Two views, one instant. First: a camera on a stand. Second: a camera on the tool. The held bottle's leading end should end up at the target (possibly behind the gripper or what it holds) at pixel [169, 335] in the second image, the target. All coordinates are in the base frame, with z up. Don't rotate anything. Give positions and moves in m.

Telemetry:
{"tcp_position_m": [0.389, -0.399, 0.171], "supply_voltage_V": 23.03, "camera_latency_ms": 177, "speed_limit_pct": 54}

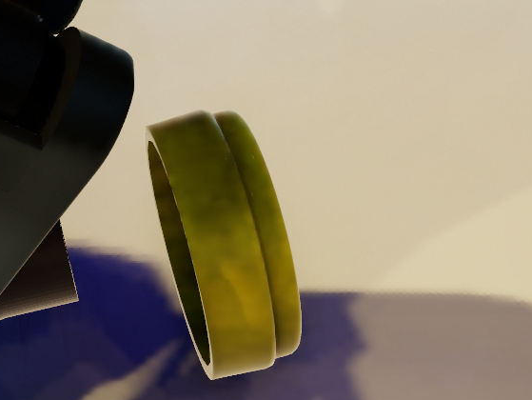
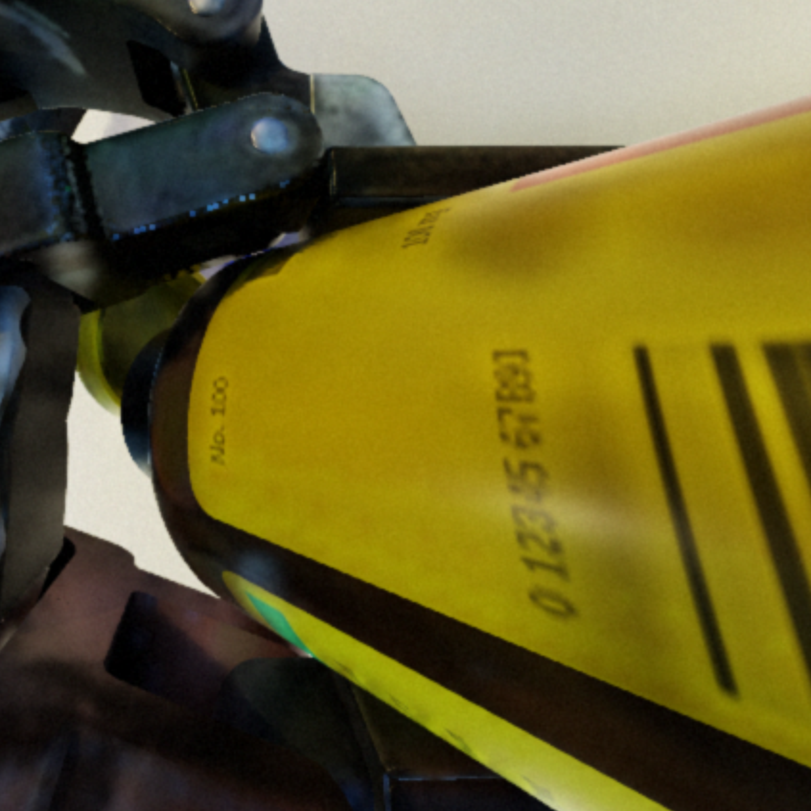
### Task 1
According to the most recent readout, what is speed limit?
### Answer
54%
